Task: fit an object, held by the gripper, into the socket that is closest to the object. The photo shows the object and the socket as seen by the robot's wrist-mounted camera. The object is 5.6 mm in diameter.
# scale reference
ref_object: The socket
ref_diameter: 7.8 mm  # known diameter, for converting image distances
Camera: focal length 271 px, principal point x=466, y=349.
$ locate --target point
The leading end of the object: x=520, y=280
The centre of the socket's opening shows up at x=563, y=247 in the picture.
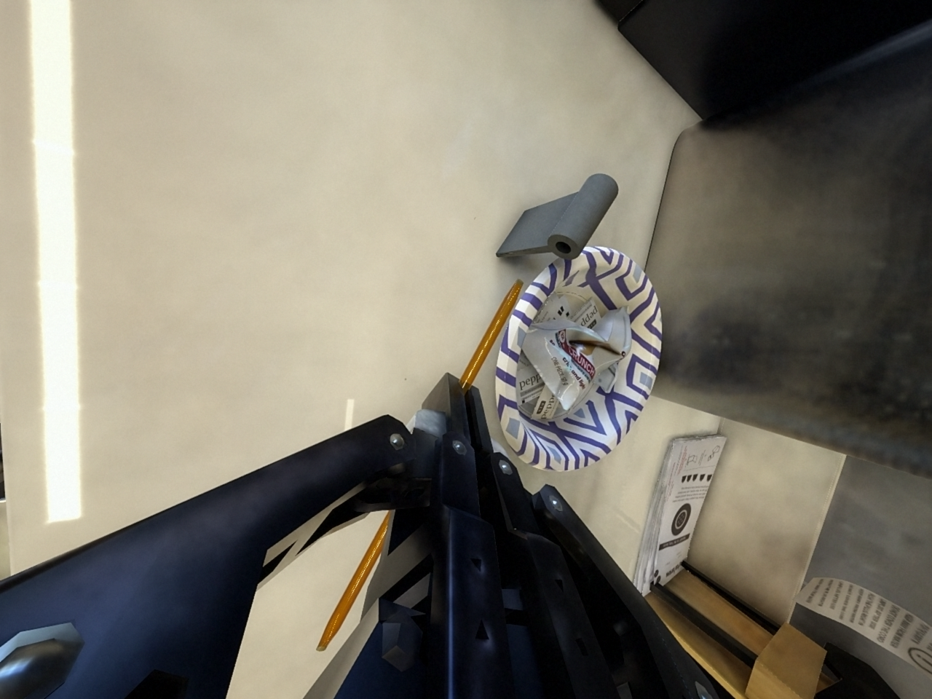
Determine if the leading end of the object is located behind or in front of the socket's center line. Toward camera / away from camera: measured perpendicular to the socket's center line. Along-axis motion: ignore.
in front
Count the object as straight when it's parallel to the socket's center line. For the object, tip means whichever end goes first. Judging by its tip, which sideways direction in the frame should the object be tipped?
Right
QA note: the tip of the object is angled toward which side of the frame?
Left
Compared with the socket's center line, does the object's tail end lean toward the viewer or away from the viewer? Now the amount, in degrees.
3 degrees away
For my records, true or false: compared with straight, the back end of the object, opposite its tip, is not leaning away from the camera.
False
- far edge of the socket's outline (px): x=560, y=251
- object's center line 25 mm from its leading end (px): x=493, y=330
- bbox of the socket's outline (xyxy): [555, 241, 571, 253]
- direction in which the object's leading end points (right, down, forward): [0.48, -0.87, 0.07]
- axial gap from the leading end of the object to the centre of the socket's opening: 27 mm
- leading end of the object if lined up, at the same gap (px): x=532, y=294
